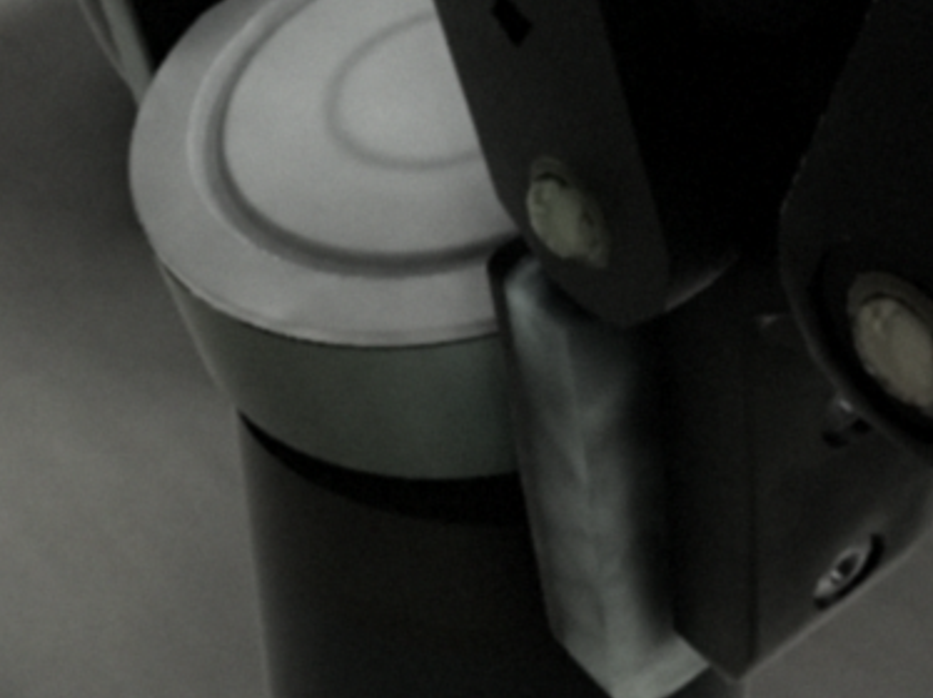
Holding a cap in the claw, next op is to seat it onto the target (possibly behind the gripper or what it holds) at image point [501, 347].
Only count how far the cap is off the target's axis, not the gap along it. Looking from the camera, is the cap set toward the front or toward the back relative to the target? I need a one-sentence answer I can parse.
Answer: It is set toward the front.
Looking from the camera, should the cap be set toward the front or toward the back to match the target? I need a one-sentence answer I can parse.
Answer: It should be set toward the back.
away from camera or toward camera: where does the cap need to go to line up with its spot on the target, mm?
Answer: away from camera, 4 mm
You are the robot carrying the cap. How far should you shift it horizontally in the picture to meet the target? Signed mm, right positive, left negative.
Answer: +2 mm
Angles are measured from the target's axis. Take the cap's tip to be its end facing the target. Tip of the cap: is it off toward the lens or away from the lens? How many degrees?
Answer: Away from the lens, 14.9°
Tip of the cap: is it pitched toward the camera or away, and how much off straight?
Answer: Away, 14.9°
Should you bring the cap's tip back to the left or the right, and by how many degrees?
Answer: The left, 9.5°
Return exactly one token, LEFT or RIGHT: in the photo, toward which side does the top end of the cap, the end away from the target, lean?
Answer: LEFT
